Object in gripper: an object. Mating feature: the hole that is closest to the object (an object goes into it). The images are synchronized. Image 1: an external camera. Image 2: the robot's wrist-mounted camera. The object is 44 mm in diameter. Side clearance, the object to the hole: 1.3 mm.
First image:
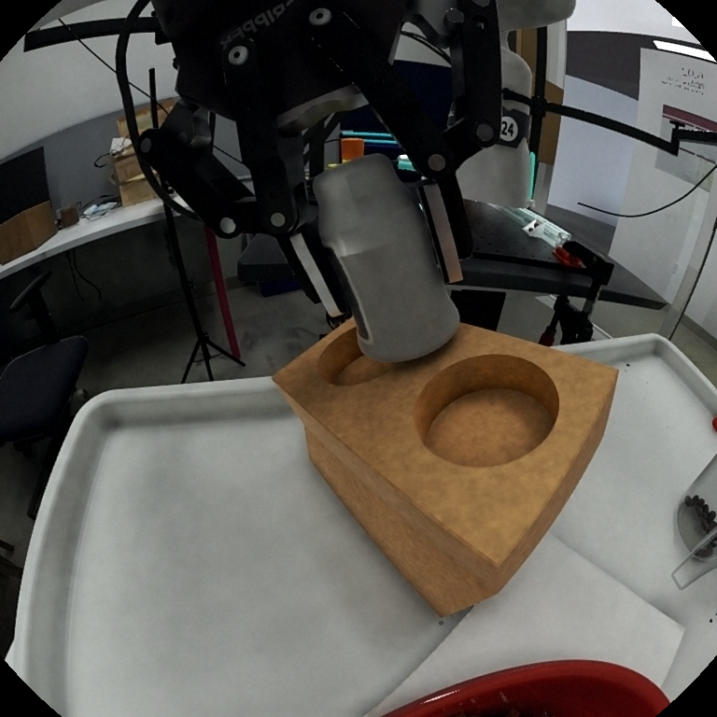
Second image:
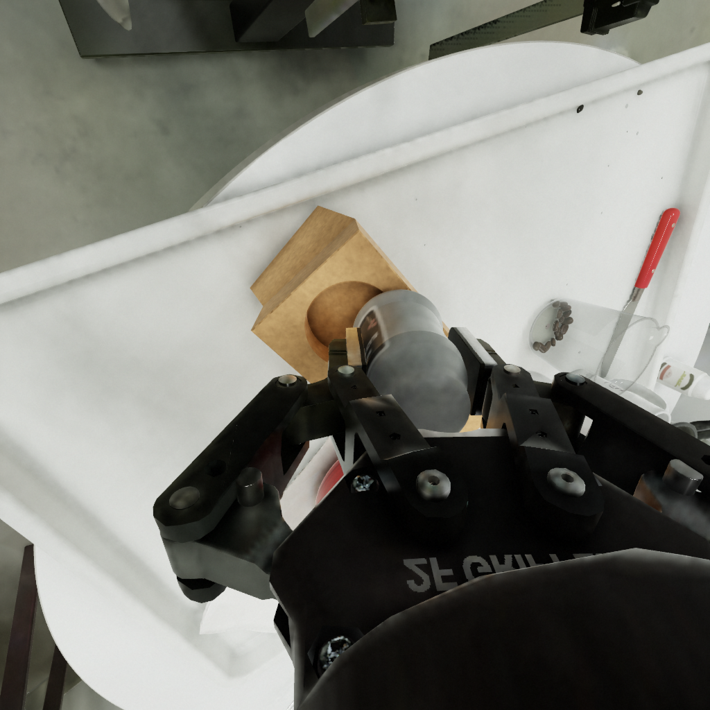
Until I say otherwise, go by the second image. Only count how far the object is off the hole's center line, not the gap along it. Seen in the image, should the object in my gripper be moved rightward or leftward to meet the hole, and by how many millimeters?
Leftward, 21.0 mm

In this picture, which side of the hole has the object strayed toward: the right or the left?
It has strayed toward the right.

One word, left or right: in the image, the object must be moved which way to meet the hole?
left

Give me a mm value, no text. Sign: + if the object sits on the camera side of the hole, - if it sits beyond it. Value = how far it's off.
-6.5

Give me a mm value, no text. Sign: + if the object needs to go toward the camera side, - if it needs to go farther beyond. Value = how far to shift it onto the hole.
6.5
